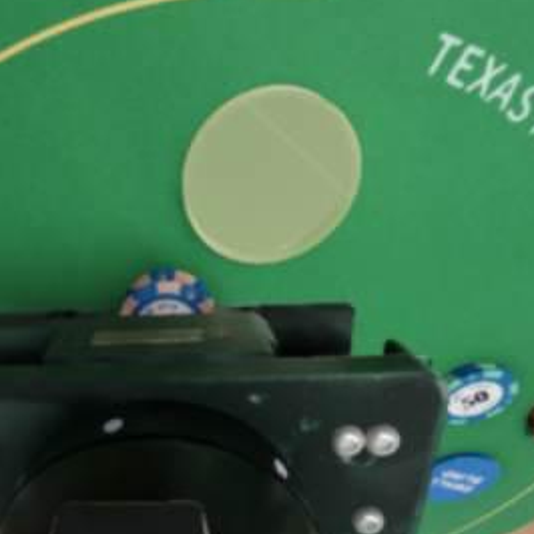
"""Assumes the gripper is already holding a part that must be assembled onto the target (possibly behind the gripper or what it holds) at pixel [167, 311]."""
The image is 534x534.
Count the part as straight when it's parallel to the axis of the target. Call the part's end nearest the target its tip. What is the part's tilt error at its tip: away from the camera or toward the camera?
The tip is off by 7° away from the camera.

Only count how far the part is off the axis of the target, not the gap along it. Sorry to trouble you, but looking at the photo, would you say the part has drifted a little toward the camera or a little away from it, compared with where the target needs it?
toward
